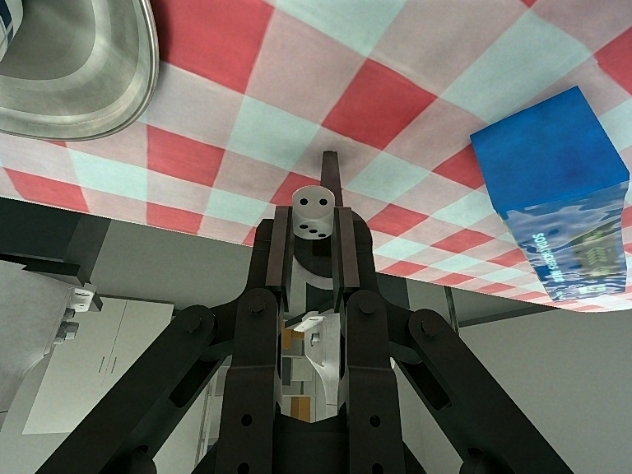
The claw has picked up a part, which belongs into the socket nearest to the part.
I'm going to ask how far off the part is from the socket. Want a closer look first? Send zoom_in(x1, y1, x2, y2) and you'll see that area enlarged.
zoom_in(240, 160, 370, 290)
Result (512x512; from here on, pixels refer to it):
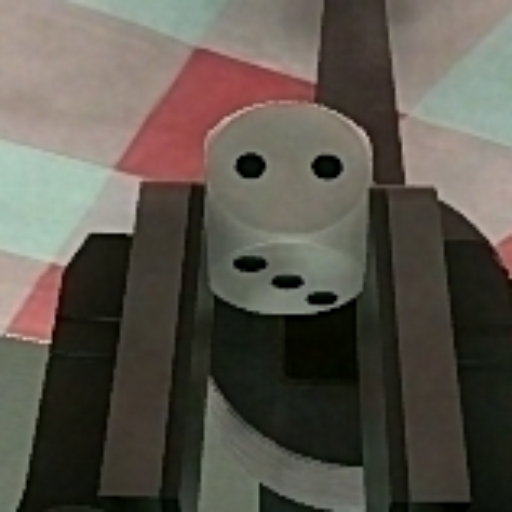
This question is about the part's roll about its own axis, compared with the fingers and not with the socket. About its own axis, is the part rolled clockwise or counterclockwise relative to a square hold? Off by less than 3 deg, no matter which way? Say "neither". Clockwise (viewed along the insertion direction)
neither
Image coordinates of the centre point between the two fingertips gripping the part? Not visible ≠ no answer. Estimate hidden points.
(284, 289)
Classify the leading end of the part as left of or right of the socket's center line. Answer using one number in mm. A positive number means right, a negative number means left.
-9.5
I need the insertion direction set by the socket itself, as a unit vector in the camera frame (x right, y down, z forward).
[-0.03, 0.45, 0.89]
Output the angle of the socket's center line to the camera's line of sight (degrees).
27 deg
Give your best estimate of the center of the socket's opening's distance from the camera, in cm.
14.4 cm
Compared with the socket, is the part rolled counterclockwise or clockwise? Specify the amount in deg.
counterclockwise, 1 deg
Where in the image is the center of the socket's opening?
(358, 312)
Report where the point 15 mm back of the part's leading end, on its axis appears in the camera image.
(288, 180)
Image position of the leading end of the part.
(285, 250)
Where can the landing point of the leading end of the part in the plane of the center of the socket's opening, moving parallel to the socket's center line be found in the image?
(283, 292)
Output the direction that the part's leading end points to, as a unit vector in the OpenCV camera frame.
[-0.03, 0.45, 0.89]
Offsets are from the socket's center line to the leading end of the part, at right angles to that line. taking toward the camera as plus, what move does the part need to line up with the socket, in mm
+1.7 mm
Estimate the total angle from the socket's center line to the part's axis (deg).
0 deg
